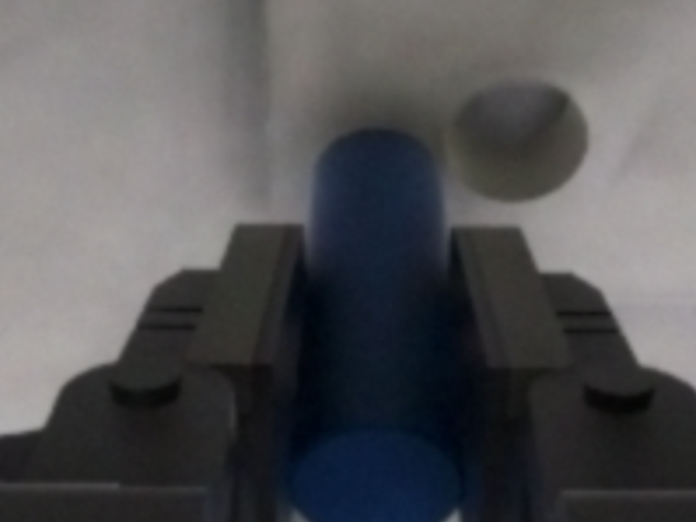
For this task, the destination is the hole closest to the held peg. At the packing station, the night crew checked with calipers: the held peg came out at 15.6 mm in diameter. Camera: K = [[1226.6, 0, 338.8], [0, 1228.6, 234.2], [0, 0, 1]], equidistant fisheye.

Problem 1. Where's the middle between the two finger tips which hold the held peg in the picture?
[376, 342]
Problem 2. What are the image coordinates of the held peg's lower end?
[376, 183]
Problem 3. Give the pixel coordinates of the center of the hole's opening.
[517, 143]
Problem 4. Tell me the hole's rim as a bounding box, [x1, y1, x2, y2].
[445, 80, 587, 201]
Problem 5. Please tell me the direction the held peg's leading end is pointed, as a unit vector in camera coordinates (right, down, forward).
[0.03, -0.58, 0.82]
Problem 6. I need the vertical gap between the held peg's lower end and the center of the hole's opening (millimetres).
4
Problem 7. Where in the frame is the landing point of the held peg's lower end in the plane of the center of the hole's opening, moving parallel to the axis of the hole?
[376, 164]
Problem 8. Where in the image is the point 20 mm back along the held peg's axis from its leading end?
[376, 286]
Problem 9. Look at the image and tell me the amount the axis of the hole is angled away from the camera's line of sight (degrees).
33
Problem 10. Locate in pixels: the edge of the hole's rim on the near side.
[512, 80]
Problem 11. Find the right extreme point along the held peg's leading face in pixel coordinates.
[442, 176]
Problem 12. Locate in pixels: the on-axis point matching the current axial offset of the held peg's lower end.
[520, 161]
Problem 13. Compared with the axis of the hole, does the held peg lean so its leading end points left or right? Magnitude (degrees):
0°
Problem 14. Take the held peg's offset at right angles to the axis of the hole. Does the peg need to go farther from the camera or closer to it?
Closer to the camera, by 1 mm.
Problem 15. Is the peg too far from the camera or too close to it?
Too far from the camera, by 1 mm.
